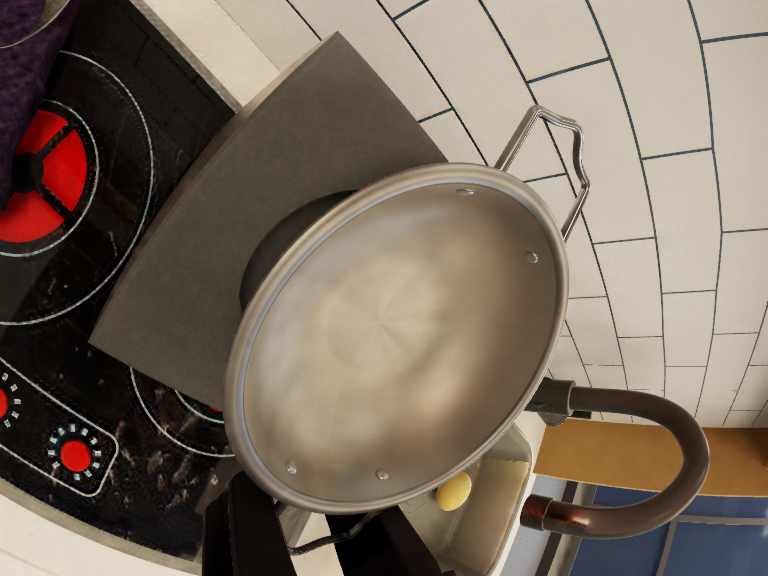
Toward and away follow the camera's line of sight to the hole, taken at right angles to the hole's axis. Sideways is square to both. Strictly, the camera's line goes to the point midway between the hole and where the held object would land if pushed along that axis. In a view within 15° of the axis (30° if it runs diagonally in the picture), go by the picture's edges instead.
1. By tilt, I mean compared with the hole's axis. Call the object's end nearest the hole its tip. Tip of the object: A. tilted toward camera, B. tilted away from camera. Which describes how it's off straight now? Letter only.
B

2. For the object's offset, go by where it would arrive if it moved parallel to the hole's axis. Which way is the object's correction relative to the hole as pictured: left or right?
Left

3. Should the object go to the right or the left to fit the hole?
It should go to the left.

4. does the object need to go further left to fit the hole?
yes

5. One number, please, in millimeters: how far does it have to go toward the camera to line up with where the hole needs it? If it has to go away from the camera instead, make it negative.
-1.9 mm

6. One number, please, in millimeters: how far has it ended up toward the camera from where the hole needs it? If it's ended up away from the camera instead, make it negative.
+1.9 mm

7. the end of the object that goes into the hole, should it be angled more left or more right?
right

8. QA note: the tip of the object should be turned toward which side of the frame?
Right

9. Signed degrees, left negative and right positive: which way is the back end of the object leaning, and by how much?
+11°
